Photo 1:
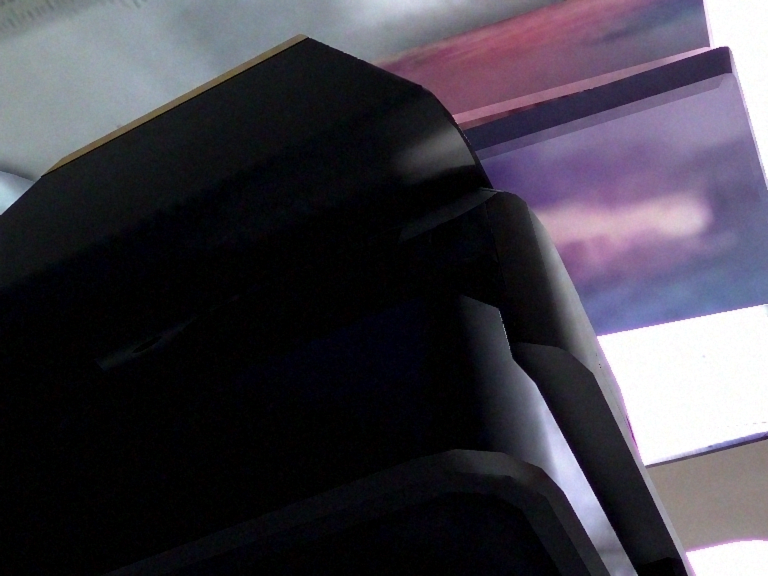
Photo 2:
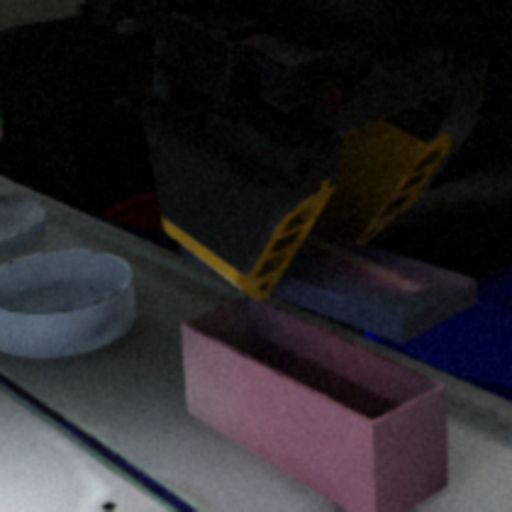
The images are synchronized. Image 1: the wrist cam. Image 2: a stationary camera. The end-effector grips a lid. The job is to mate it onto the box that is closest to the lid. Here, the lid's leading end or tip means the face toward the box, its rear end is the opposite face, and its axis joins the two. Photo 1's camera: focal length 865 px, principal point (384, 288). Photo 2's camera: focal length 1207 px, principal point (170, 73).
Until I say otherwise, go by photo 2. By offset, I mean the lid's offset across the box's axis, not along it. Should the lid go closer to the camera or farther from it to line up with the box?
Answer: Closer

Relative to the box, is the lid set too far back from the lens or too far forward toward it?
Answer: Too far back from the lens, 2.9 mm.

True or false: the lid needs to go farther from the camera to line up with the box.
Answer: False

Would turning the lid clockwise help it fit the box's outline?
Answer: Yes.

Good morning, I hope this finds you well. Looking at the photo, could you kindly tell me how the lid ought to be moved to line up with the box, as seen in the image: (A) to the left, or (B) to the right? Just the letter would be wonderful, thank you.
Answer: A

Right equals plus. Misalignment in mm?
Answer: 6.3 mm
